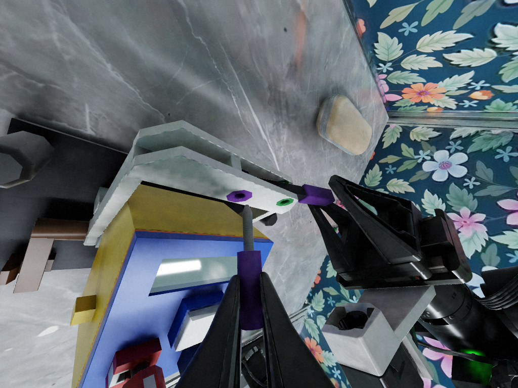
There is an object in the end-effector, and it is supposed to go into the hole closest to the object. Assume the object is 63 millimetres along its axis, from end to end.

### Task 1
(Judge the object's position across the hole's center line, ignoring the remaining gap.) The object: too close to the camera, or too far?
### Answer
Too close
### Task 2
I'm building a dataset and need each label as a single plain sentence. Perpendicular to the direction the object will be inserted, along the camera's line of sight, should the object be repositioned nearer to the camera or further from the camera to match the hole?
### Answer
It should be repositioned further from the camera.
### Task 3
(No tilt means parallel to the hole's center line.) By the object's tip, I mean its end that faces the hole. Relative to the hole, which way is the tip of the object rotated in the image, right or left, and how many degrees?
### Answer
Right, 6 degrees
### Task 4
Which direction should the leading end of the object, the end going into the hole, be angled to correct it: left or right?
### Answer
left
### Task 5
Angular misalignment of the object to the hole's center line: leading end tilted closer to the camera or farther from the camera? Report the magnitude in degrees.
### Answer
closer, 2°
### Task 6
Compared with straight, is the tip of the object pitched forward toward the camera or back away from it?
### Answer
The tip is pitched forward toward the camera.
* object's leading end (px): (246, 205)
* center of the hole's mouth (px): (239, 196)
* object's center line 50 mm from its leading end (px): (250, 295)
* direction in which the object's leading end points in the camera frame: [-0.07, -0.91, 0.41]
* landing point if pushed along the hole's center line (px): (245, 193)
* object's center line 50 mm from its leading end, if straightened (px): (260, 294)
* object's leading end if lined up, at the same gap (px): (241, 208)
